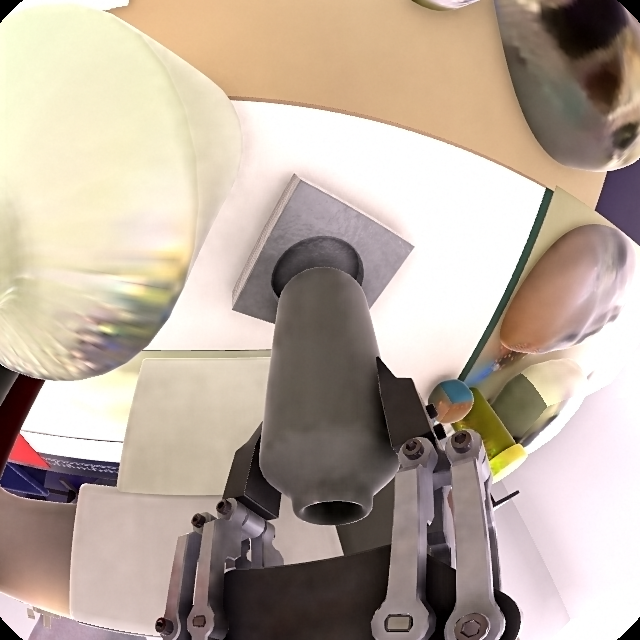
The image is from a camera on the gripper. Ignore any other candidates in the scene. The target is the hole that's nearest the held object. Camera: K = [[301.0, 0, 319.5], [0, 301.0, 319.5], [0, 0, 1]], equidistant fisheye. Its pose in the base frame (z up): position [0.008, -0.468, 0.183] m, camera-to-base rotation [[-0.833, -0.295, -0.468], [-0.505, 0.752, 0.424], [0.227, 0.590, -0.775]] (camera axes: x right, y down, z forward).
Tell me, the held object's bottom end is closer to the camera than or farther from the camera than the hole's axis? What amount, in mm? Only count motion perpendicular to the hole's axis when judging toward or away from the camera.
15 mm farther
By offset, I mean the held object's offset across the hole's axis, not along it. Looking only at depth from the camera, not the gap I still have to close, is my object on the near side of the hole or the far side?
It's on the far side.
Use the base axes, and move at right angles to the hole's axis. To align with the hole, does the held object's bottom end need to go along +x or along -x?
+x
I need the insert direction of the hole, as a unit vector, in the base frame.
[0.00, 0.00, -1.00]
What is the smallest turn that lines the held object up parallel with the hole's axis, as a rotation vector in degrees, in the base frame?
[1, -14, 0]
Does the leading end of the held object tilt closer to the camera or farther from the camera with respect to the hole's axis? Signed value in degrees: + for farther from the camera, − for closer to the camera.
11
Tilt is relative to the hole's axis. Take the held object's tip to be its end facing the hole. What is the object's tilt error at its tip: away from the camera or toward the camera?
The tip is off by 11° away from the camera.
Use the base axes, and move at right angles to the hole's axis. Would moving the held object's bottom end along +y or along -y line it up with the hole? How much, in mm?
14 mm -y
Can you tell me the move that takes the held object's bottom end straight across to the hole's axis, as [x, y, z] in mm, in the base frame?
[8.7, -13.7, 0.0]
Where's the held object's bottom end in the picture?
[322, 307]
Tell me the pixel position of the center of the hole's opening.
[318, 280]
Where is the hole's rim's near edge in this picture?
[301, 240]
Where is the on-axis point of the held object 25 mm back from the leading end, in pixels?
[323, 325]
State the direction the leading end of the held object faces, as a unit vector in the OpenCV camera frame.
[-0.02, -0.51, 0.86]
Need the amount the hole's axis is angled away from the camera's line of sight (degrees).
32
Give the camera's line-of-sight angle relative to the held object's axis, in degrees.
28
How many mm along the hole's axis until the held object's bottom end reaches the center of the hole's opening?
10 mm
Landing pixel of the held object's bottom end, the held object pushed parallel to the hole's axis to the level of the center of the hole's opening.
[319, 299]
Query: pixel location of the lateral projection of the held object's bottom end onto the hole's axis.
[322, 287]
